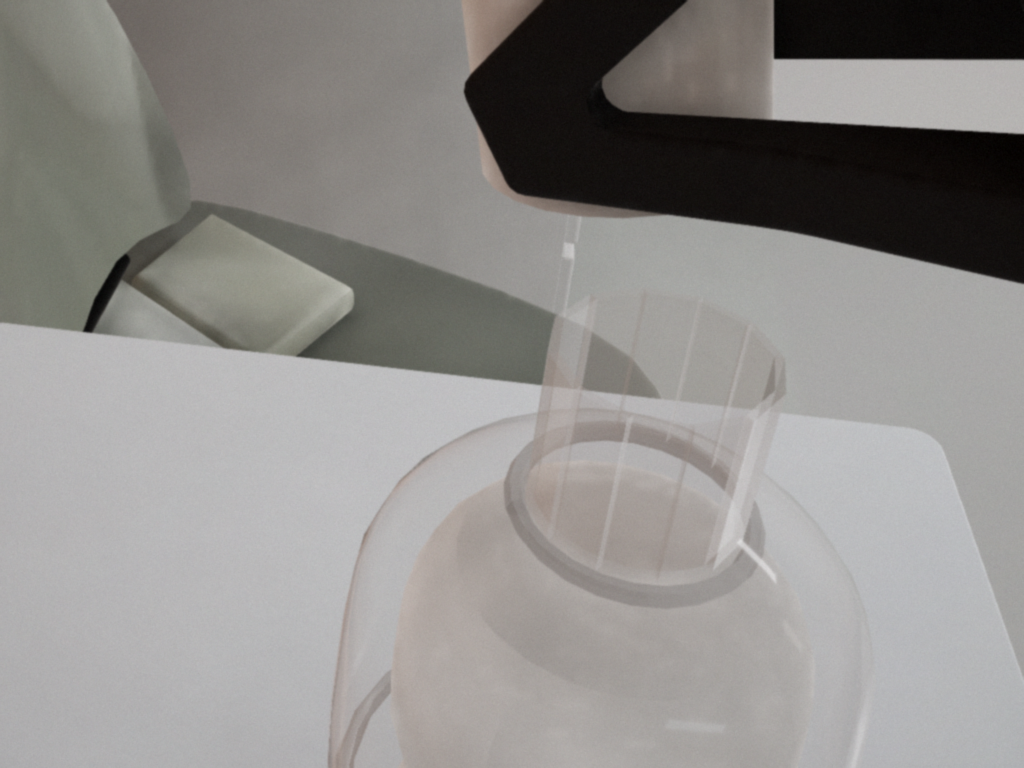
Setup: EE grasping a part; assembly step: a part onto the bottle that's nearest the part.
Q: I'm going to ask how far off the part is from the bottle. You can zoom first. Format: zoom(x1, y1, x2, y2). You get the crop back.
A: zoom(300, 0, 870, 570)
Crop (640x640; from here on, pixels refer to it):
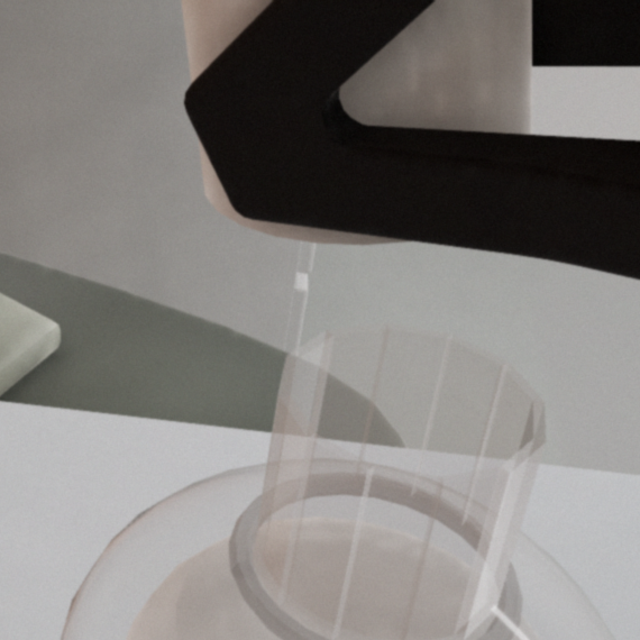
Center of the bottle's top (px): [413, 397]
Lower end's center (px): [365, 174]
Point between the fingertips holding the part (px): [268, 75]
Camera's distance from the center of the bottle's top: 18.7 cm
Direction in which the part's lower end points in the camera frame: [0.09, 0.84, 0.53]
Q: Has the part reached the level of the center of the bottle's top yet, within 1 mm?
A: No
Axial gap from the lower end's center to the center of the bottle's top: 24 mm
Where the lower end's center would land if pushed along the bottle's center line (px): [333, 350]
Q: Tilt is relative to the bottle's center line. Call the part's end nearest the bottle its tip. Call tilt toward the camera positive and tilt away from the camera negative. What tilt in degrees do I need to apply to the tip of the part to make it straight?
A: -2.4°
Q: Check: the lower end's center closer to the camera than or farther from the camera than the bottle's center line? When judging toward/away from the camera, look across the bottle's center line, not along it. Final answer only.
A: Farther
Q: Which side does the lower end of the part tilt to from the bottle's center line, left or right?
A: Right
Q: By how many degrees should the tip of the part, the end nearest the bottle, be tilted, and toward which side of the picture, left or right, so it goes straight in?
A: 12.3° to the left
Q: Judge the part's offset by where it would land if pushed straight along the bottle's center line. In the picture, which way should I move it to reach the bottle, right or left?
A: right
